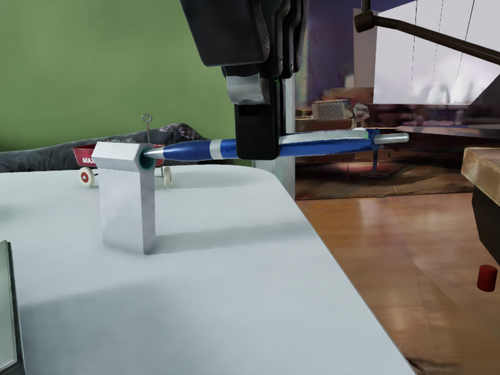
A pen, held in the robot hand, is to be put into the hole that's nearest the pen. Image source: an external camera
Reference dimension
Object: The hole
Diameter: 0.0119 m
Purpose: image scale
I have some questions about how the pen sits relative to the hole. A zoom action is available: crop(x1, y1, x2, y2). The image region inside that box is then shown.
crop(120, 100, 220, 200)
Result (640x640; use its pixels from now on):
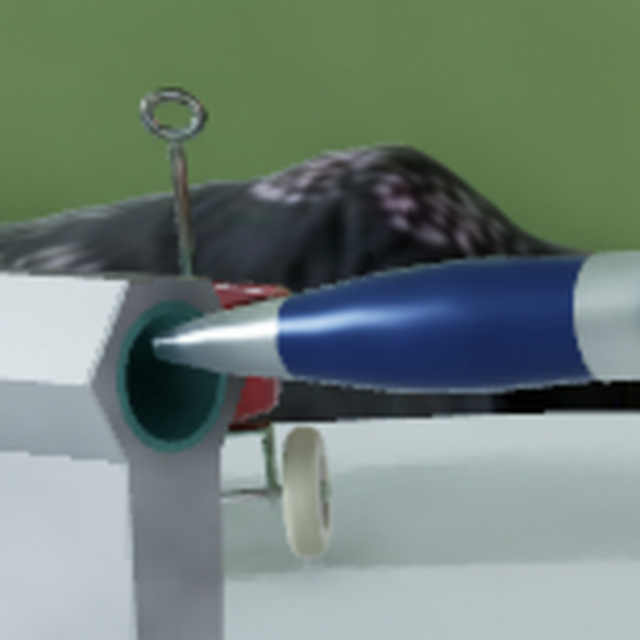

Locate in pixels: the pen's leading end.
(160, 346)

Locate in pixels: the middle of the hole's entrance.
(173, 377)

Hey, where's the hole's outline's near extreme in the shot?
(125, 374)

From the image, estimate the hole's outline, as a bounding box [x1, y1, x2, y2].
[125, 312, 219, 442]

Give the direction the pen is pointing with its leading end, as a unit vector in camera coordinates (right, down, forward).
[-0.94, 0.02, 0.35]

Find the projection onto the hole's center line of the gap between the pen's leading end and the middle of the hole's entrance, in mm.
0.5 mm

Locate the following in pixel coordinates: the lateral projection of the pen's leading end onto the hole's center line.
(177, 377)

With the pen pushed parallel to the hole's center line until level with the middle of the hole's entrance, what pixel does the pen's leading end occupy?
(156, 346)

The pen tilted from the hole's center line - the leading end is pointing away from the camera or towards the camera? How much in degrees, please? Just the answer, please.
towards, 7 deg

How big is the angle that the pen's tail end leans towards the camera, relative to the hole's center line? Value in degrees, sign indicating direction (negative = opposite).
-7

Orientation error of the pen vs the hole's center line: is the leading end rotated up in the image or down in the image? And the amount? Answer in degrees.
down, 7 deg

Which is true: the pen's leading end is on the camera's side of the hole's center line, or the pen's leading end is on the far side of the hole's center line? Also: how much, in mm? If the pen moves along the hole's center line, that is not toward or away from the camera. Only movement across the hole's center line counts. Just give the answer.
camera's side, 2.3 mm

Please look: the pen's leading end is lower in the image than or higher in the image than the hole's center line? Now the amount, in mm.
higher, 2.7 mm

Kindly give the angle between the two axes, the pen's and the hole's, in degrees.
10 deg
